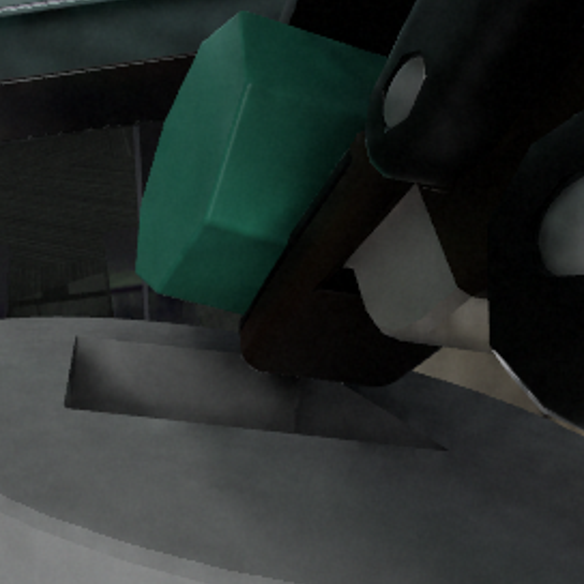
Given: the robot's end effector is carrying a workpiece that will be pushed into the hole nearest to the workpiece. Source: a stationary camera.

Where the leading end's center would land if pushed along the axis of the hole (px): (257, 371)
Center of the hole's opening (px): (214, 378)
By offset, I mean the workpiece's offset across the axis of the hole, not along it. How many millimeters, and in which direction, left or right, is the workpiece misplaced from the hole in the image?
6 mm, right
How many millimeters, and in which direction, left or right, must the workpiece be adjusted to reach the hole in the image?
6 mm, left
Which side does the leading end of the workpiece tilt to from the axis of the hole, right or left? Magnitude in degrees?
Left, 10°
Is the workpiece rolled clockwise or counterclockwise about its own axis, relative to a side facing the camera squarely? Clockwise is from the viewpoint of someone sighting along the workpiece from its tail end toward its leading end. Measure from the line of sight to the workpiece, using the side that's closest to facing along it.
Counterclockwise
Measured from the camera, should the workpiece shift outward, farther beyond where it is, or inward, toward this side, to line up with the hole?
Inward
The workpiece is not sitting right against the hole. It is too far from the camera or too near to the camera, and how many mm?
Too far from the camera, by 9 mm.
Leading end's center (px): (265, 314)
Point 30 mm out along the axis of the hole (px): (244, 164)
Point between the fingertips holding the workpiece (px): (292, 252)
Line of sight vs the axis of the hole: 76°
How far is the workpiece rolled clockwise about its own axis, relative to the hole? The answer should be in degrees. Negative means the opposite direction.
-7
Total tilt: 10°
